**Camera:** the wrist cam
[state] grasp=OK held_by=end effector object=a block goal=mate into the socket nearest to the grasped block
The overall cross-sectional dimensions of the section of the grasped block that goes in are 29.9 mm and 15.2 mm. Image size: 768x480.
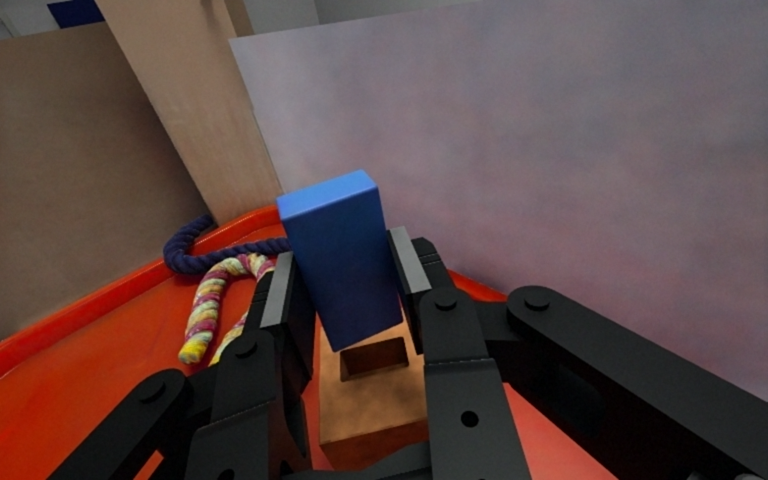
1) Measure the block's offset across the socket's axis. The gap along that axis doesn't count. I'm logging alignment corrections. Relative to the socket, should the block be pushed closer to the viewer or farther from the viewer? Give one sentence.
It should be pushed farther from the viewer.

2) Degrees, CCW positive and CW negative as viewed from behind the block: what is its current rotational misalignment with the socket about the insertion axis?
14°

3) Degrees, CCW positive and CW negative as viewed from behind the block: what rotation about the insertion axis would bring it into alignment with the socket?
-14°

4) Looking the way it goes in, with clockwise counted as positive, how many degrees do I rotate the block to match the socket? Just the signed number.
+14

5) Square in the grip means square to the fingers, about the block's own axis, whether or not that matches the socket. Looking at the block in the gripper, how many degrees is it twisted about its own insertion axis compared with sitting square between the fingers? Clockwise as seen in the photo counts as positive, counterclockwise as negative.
-13°
